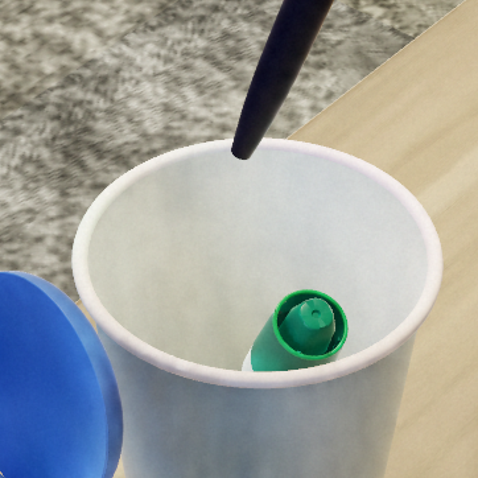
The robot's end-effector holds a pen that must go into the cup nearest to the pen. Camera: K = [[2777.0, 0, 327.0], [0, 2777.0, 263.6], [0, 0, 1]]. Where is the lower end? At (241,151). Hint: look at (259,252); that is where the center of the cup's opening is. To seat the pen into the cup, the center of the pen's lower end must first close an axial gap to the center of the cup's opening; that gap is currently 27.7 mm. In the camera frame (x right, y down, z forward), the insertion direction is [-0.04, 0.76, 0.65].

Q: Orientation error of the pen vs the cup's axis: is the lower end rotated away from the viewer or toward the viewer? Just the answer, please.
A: away
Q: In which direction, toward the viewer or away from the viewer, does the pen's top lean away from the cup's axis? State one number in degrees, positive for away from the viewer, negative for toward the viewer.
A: -8
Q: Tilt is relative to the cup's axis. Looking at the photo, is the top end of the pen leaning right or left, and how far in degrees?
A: Right, 16°
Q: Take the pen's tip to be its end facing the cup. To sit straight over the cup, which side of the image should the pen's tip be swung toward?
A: Right
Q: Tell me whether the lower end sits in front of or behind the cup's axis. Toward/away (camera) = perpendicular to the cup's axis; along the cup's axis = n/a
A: behind
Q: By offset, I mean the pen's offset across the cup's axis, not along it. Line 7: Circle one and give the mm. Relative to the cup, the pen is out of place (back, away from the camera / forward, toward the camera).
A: Back, away from the camera, 3.8 mm
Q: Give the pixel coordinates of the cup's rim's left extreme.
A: (85,248)
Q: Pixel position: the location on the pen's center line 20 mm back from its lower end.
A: (266,94)
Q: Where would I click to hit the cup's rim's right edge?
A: (432,256)
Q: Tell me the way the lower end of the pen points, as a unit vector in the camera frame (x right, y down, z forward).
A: [-0.31, 0.63, 0.71]
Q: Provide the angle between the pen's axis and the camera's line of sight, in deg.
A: 46
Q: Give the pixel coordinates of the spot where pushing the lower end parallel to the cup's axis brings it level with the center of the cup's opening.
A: (239,242)
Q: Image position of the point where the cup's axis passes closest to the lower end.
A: (261,162)
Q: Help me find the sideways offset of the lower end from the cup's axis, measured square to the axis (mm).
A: 6.1
